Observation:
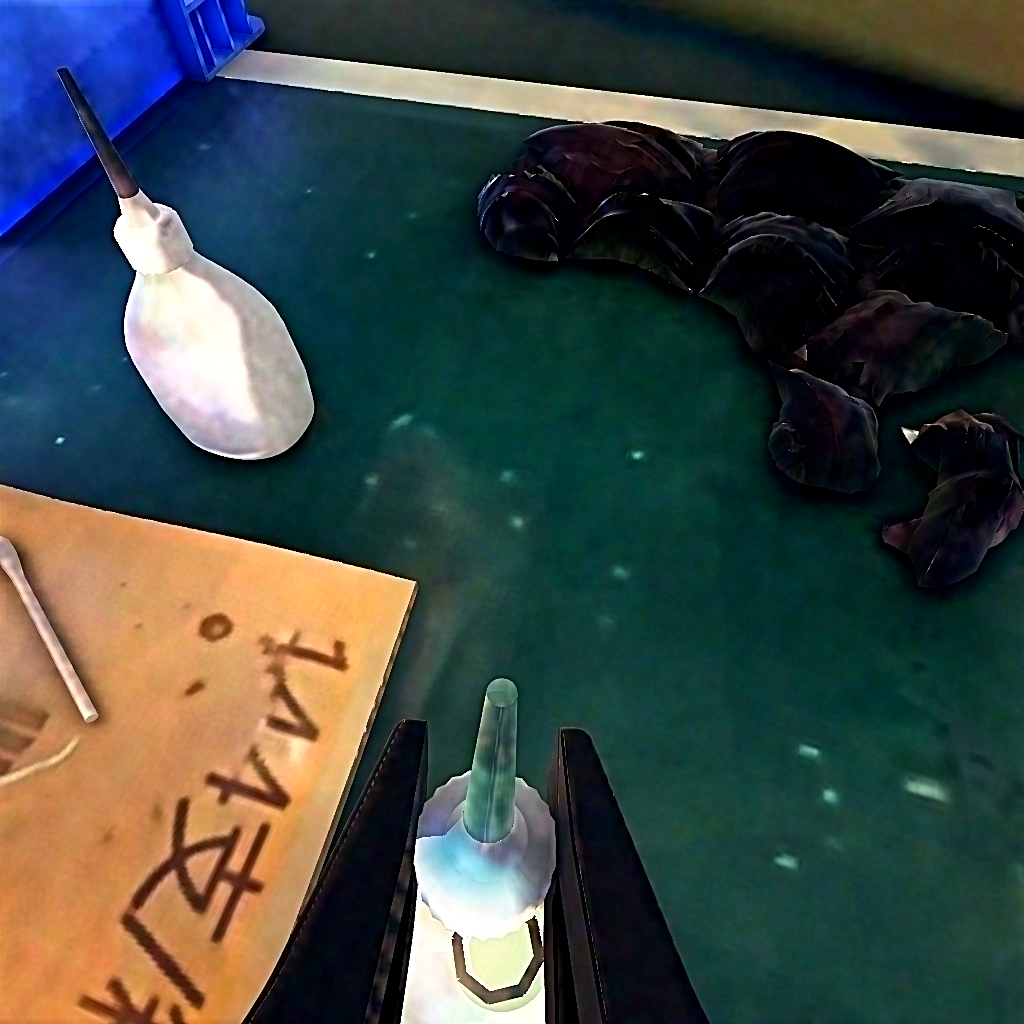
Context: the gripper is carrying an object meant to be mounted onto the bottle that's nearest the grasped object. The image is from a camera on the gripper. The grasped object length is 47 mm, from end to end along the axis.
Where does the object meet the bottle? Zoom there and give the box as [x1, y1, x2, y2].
[300, 644, 680, 1024]
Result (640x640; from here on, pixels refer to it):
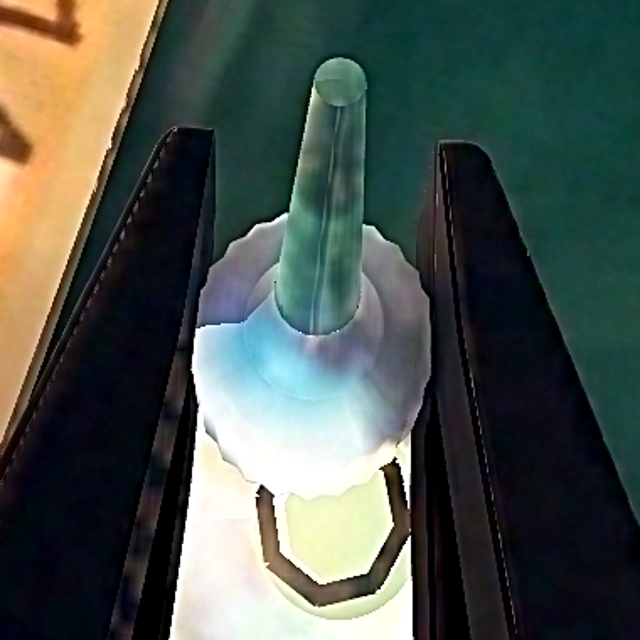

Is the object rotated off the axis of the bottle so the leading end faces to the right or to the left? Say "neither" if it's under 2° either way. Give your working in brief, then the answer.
Leading end at [309, 370]
30 mm back along its center line: [324, 220]
If it were straight, that would be at [258, 289]
The difference has a component of 62.6 px to the right
At about 19.25 px/mm, that's 62.6 / 19.25 = 3.3 mm
Its tail end leans asin(3.3 / 30) = 6° that way, so its leading end points to the left
Answer: left

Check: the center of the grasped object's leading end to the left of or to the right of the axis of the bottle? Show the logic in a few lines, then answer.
Leading end at [309, 370], bottle at [332, 512]
Gap along the axis ≈ 14.4 mm
Pushed straight on, it lands at [324, 394]
Its miss has a component of 9.6 px to the left
Scale that way ≈ 12.55 px/mm
Offset = 9.6 / 12.55 = 0.8 mm
Answer: left

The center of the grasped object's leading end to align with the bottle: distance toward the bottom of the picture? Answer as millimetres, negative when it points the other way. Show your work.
Leading end at [309, 370], bottle at [332, 512]
Gap along the axis ≈ 14.4 mm
Pushed straight on, it lands at [324, 394]
Its miss has a component of 117.8 px toward the top of the picture
Scale that way ≈ 14.33 px/mm
Offset = 117.8 / 14.33 = 8.2 mm
Answer: 8.2

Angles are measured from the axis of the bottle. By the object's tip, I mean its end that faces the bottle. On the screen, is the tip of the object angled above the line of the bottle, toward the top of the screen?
No

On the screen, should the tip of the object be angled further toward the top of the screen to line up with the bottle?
Yes
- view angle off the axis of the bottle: 4°
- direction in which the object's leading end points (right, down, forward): [-0.06, 0.63, 0.77]
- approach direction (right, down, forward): [0.05, 0.54, 0.84]
